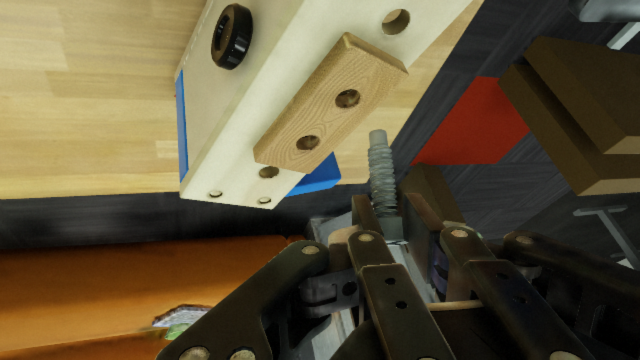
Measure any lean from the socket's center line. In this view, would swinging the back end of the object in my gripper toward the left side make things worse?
Yes
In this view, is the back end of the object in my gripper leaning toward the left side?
Yes
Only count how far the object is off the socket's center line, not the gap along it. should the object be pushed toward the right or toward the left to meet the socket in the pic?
toward the left
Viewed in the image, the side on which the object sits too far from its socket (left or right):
Right
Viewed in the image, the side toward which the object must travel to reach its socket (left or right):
Left
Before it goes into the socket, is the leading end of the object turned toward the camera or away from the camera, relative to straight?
toward
